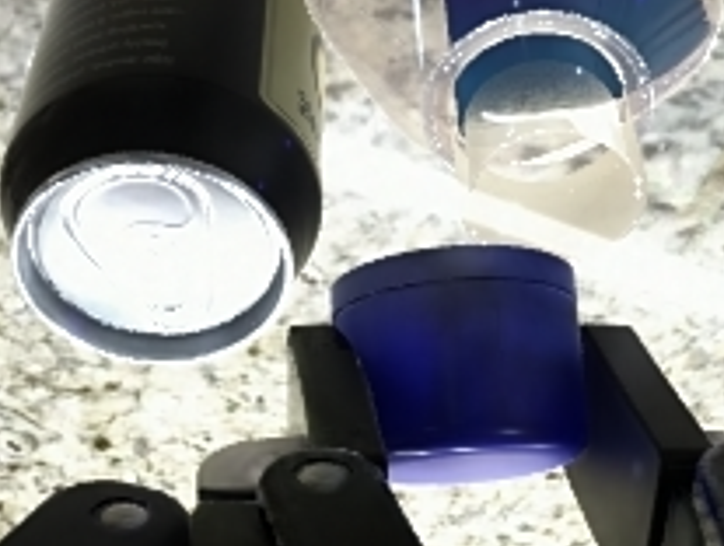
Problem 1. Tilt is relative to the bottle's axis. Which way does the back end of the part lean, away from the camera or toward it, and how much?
Away from the camera, 29 degrees.
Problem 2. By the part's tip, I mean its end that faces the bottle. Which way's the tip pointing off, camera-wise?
Toward the camera.
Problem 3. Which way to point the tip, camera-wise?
Away from the camera.
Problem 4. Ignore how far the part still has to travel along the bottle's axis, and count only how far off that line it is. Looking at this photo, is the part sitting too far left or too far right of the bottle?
It's sitting too far left.
